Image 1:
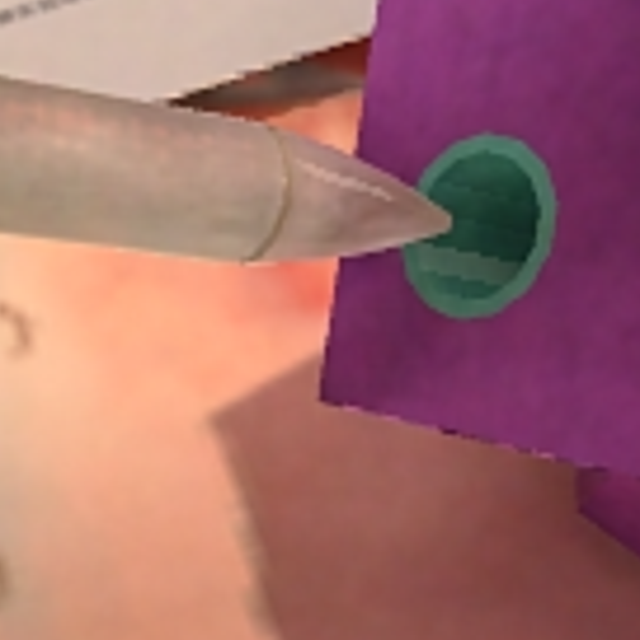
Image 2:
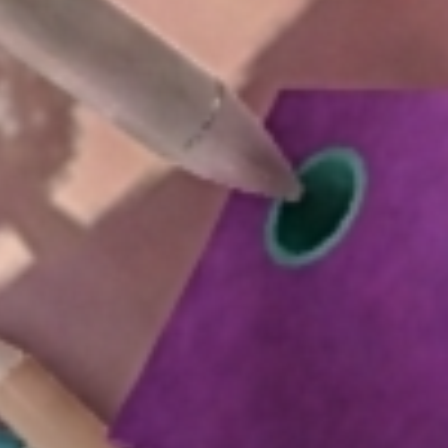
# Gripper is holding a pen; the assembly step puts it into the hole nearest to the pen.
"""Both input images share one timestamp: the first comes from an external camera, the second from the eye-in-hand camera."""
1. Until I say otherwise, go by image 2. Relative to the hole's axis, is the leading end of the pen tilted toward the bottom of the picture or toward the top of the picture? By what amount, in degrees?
2 degrees down
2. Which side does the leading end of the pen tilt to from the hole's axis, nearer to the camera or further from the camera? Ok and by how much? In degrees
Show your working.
Leading end at [298, 194]
30 mm back along its center line: [101, 55]
If it were straight, that would be at [103, 67]
The difference has a component of 8.7 px further from the camera
At about 4.71 px/mm, that's 8.7 / 4.71 = 1.8 mm
Its rear end leans asin(1.8 / 30) = 3° that way, so its leading end points nearer to the camera
Answer: 3 degrees nearer
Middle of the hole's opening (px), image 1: [472, 226]
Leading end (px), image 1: [445, 222]
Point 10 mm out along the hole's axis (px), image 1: [371, 203]
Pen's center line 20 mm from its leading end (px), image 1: [216, 188]
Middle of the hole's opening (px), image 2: [314, 206]
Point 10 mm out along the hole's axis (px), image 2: [254, 166]
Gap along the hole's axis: 2.6 mm
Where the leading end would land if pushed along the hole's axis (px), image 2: [314, 205]
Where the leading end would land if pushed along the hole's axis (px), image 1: [471, 228]
